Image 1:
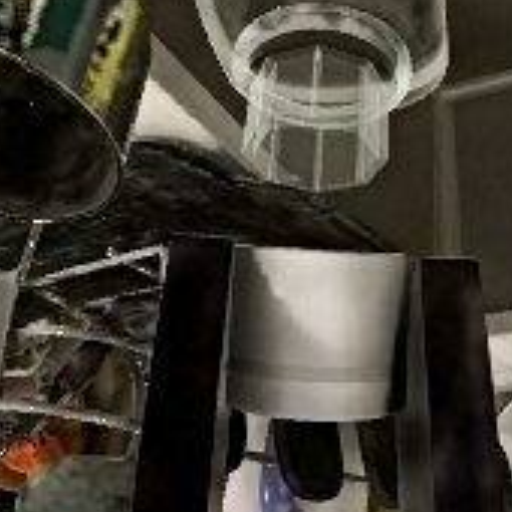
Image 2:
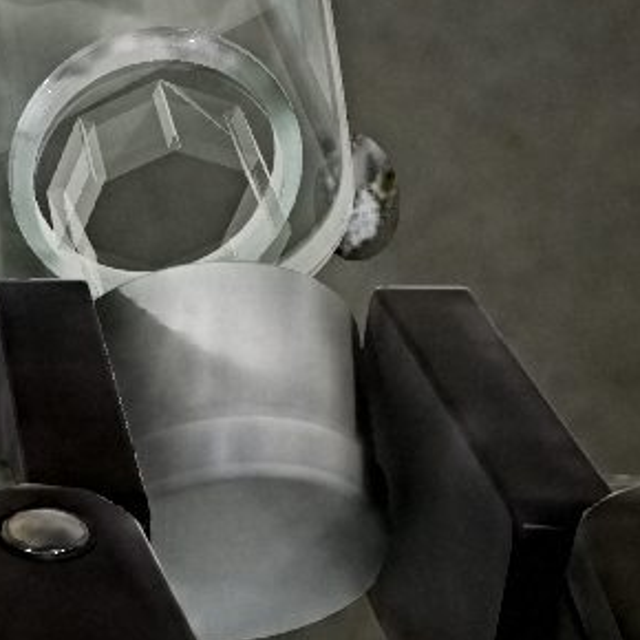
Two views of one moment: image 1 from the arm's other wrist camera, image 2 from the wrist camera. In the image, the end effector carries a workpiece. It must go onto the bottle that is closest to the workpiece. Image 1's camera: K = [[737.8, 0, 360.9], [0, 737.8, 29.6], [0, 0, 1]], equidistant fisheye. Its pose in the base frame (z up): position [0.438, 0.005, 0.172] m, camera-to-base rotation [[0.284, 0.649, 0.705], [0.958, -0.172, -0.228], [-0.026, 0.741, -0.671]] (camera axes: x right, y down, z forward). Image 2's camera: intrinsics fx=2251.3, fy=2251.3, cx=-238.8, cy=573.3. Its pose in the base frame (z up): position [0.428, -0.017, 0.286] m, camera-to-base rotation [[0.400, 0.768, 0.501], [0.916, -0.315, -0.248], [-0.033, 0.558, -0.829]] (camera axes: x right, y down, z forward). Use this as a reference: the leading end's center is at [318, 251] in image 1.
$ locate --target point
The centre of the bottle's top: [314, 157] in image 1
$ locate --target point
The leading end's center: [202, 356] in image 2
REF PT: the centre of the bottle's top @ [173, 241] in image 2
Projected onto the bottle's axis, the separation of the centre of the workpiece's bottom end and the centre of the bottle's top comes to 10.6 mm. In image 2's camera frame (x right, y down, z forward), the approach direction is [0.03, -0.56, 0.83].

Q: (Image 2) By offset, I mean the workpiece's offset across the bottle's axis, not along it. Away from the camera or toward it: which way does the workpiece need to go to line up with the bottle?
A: toward
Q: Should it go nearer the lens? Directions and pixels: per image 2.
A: Yes
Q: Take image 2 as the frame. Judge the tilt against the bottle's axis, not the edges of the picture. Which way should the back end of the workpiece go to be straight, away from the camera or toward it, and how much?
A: Toward the camera, 23 degrees.
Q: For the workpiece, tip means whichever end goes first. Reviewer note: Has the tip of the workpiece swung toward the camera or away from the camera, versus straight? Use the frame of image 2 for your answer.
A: The tip has swung 23° toward the camera.
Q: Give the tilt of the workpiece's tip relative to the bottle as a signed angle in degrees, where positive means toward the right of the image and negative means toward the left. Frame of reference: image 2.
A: +6°
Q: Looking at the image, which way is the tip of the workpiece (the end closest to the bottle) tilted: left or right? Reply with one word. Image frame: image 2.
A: right
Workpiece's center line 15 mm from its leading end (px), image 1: [312, 372]
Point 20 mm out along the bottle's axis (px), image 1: [303, 309]
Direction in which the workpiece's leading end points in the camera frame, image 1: [0.05, -0.95, 0.31]
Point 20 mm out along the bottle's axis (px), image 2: [206, 362]
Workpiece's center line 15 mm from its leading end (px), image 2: [224, 520]
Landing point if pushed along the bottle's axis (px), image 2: [185, 293]
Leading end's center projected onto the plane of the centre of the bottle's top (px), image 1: [323, 177]
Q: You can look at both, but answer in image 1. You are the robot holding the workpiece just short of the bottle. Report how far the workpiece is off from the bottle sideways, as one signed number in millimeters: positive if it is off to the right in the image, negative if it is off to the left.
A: +1.2 mm
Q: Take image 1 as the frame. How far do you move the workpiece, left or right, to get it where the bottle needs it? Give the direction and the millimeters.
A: 1.2 mm left
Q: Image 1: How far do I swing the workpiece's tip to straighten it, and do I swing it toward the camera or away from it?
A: 24°, away from the camera
